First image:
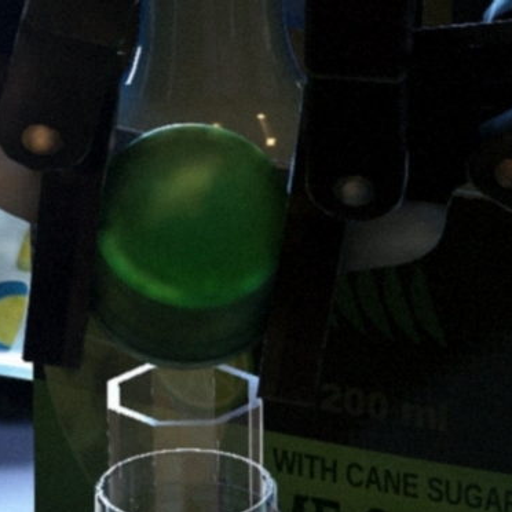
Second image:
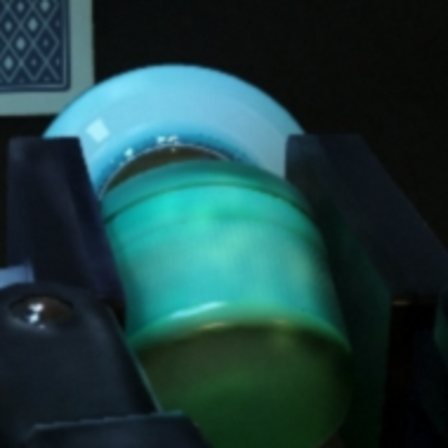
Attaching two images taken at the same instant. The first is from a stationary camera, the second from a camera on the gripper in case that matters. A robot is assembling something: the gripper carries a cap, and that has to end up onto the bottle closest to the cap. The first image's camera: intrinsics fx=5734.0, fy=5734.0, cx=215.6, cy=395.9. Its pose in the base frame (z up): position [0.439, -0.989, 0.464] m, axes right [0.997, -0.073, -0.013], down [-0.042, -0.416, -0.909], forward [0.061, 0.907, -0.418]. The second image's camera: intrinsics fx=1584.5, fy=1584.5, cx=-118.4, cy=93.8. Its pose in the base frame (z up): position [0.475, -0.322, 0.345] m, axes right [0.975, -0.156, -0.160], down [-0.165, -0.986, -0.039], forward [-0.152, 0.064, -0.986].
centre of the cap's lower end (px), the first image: (183, 278)
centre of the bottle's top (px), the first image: (184, 392)
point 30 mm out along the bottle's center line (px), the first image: (180, 173)
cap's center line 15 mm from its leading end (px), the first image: (190, 228)
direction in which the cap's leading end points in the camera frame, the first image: [-0.06, 0.39, 0.92]
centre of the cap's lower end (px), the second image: (192, 250)
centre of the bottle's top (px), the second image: (186, 242)
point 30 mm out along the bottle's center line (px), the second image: (195, 259)
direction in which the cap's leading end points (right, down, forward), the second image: [-0.01, -0.63, 0.77]
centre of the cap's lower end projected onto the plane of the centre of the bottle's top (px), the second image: (188, 242)
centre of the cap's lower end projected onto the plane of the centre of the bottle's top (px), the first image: (185, 392)
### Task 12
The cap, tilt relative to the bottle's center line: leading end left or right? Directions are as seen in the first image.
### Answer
left
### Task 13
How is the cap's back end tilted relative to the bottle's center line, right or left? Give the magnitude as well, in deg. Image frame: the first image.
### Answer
4° right
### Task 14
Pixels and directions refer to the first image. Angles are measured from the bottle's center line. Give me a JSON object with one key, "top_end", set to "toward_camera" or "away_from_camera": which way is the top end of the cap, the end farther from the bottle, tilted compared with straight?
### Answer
{"top_end": "toward_camera"}
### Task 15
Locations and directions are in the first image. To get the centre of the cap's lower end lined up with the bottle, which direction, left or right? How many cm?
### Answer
0.02 cm left
